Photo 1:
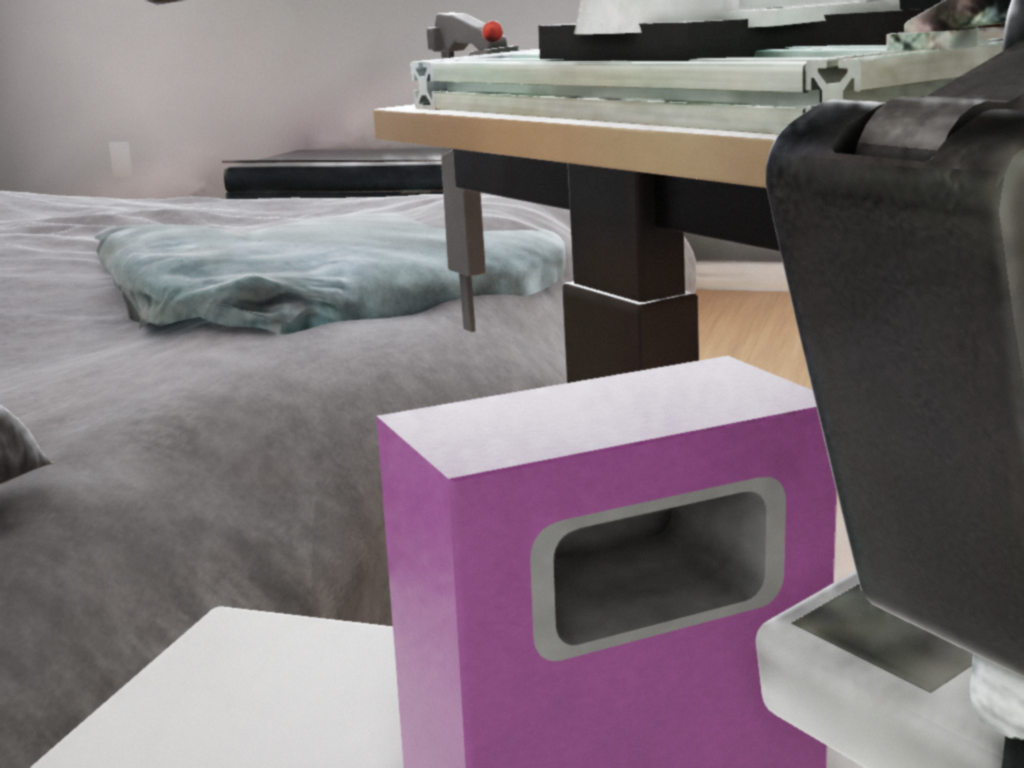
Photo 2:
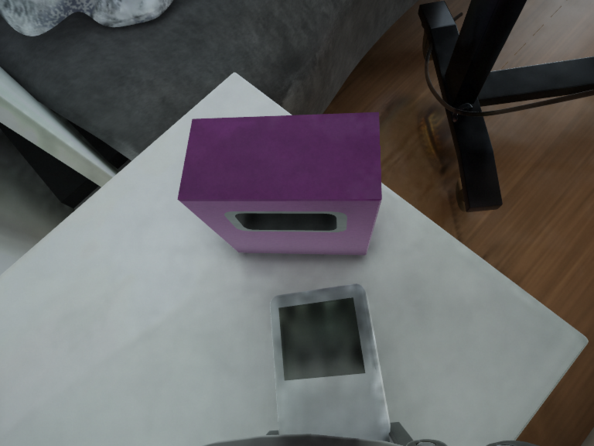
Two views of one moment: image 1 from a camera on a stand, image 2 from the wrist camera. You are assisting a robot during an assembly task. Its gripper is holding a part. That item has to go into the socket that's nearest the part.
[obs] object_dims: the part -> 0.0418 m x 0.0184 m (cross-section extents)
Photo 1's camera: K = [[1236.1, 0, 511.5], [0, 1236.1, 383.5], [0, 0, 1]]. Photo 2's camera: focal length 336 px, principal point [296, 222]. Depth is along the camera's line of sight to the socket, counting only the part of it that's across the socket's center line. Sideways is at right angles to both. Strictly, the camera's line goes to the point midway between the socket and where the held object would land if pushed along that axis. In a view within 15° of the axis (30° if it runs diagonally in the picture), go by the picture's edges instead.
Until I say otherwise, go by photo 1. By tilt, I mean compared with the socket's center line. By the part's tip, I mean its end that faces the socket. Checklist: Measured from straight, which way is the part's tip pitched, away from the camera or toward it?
The tip is pitched 6° toward the camera.

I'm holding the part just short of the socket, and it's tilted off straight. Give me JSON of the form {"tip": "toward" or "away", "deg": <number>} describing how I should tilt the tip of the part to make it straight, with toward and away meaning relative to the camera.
{"tip": "away", "deg": 6}

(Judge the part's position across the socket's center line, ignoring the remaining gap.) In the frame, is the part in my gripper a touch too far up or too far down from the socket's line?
up

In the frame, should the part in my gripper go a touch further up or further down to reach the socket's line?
down

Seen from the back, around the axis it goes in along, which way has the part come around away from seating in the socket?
Counterclockwise

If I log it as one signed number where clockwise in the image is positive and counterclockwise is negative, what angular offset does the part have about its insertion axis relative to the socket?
-8°

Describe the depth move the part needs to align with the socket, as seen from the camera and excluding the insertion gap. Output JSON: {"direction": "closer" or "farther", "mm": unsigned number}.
{"direction": "closer", "mm": 12}

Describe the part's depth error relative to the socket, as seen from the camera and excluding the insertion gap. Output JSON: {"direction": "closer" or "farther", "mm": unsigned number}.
{"direction": "farther", "mm": 12}

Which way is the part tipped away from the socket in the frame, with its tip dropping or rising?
dropping

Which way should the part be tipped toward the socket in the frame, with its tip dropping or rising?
rising
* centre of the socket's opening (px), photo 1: [664, 566]
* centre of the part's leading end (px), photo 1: [835, 617]
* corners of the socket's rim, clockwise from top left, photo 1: [552, 534], [766, 486], [764, 595], [556, 650]
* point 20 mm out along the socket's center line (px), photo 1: [721, 608]
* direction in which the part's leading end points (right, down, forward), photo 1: [-0.54, -0.21, 0.81]
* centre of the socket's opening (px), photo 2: [287, 222]
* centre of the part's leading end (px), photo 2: [317, 291]
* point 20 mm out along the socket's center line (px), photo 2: [284, 263]
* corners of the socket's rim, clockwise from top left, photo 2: [232, 213], [336, 213], [337, 230], [246, 229]
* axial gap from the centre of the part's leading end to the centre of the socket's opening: 32 mm
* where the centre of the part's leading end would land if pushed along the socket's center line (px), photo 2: [320, 222]
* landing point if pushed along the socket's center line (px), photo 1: [732, 550]

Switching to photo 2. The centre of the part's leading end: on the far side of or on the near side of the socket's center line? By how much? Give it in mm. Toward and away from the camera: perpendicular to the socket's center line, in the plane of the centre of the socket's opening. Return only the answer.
2 mm to the near side

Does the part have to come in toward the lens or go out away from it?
out
